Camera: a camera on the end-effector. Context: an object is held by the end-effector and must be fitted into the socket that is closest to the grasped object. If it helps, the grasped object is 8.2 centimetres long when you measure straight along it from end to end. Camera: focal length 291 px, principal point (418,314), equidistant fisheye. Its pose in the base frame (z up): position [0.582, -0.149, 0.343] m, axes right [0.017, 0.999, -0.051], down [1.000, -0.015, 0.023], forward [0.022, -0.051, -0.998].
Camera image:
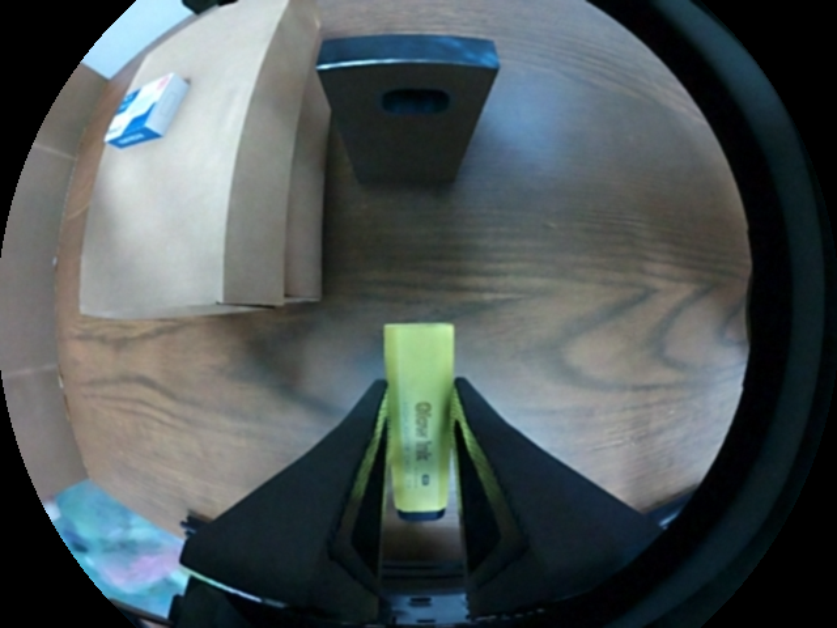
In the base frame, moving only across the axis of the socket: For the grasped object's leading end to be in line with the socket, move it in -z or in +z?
+z
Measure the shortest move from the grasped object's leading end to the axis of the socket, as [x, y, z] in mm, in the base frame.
[0.0, 0.7, 8.1]
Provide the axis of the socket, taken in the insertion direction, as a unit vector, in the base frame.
[-1.00, 0.00, 0.00]
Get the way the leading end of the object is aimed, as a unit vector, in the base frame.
[-1.00, 0.00, 0.01]
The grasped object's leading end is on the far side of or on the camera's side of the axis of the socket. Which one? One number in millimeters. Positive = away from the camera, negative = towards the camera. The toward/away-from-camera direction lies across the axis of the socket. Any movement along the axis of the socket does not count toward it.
+8
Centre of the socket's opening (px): (415,101)
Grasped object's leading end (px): (418,325)
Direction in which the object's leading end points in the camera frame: [-0.01, -1.00, -0.04]
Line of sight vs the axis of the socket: 49°
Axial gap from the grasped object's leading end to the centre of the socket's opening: 86 mm
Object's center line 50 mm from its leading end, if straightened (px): (420,454)
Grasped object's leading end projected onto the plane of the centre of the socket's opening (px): (415,113)
